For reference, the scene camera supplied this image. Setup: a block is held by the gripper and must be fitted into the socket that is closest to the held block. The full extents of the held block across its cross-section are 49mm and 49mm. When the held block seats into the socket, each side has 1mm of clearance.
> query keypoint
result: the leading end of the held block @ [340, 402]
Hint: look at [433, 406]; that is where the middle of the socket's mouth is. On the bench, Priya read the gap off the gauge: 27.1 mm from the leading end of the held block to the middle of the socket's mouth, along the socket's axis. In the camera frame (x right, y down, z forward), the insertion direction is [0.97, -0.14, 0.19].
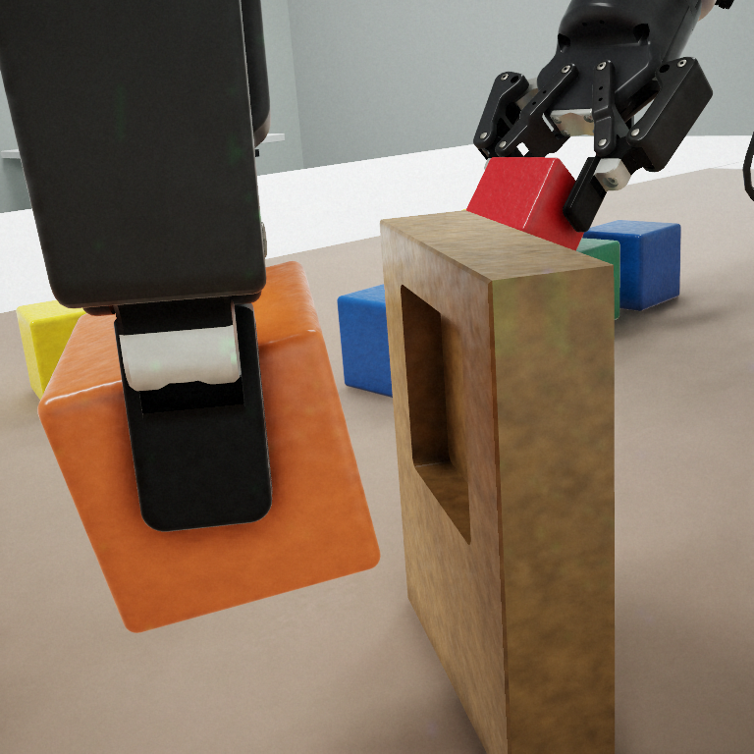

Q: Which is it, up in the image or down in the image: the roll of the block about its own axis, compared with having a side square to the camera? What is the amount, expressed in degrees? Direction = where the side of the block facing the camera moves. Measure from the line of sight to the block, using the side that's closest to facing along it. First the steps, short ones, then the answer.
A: Across its leading end, its midline runs from [310, 289] to [367, 504]
Square to the camera, that would run from [309, 285] to [371, 520]
So it's rolled about 24° down in the image
Answer: 24 deg down
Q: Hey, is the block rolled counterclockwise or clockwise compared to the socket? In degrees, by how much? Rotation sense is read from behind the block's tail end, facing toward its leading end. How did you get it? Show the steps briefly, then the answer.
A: Across its leading end, its midline runs from [310, 289] to [367, 504]
Matched to the socket, that would run from [309, 286] to [368, 508]
So it's rolled about 5° clockwise
Answer: 5 deg clockwise
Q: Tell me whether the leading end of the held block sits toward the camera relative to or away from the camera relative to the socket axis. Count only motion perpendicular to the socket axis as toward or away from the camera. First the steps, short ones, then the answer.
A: Leading end at [340, 402], socket at [433, 406]
Gap along the axis ≈ 27.1 mm
Pushed straight in, it lands at [470, 383]
Its miss has a component of 40.0 px toward the camera
Scale that way ≈ 1.17 px/mm
Offset = 40.0 / 1.17 = 34.2 mm
Answer: toward
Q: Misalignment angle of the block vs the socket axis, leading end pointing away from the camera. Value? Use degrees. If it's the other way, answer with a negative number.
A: -8
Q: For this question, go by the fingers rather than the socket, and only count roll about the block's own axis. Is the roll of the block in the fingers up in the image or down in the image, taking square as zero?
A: down
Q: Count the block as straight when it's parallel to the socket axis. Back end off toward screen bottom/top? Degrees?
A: Toward screen bottom, 7°
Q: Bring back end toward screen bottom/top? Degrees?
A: Toward screen top, 7°
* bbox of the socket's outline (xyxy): [399, 282, 471, 549]
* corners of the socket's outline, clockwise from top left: [399, 282], [459, 327], [471, 549], [412, 465]
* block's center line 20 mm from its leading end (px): [242, 428]
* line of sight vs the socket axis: 76 deg
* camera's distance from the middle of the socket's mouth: 22.7 cm
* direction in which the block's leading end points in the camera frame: [0.97, -0.26, 0.05]
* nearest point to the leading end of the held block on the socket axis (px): [321, 423]
